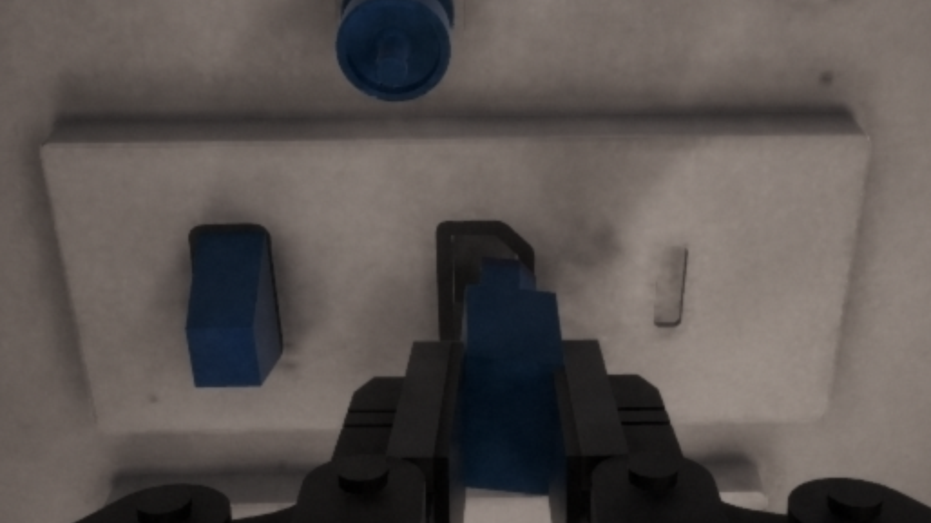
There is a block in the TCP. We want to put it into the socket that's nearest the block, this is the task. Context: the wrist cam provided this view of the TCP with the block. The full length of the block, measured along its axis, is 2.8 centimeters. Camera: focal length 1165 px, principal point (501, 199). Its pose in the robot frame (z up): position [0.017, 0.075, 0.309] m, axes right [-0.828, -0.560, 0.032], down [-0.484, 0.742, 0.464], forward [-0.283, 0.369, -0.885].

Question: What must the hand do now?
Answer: Move the block 2.6 mm to the left and 2.0 mm toward the viewer. Then push it straight in.
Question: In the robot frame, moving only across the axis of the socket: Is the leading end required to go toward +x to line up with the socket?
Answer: Yes
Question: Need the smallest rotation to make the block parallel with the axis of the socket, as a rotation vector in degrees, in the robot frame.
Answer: [0, -1, 0]
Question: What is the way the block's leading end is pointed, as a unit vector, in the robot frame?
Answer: [-0.02, -0.01, -1.00]
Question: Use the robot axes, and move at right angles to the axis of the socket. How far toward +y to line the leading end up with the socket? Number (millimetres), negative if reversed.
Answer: -0.1
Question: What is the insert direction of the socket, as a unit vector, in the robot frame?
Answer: [0.00, 0.00, -1.00]
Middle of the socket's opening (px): (485, 290)
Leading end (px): (504, 309)
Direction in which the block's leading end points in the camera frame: [-0.01, -0.46, 0.89]
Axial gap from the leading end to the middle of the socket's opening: 2.6 mm
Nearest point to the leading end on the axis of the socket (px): (486, 299)
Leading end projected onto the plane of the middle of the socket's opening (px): (503, 300)
